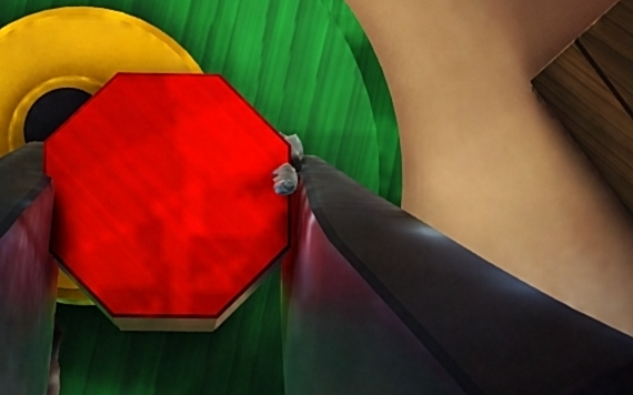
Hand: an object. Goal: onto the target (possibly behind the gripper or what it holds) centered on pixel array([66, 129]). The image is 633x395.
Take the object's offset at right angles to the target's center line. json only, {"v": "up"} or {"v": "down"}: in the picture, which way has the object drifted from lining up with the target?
{"v": "down"}

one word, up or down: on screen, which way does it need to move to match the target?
up

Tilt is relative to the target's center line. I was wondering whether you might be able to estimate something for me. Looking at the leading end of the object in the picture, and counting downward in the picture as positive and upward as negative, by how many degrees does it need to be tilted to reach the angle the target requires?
-2.2°

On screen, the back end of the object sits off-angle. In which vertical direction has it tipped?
Up

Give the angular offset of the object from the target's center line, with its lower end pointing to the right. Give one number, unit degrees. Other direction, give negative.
-0.9
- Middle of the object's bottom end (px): (168, 221)
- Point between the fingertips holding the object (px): (168, 203)
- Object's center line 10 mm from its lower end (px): (167, 203)
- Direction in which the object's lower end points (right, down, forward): [-0.02, 0.14, 0.99]
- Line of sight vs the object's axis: 8.9 degrees

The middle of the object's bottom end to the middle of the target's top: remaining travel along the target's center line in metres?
Hard to tell from nearly end-on: roughly 0.0000 to 0.0050 m. A look from the side would settle it.
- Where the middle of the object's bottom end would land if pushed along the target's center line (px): (168, 222)
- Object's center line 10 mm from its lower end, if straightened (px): (165, 207)
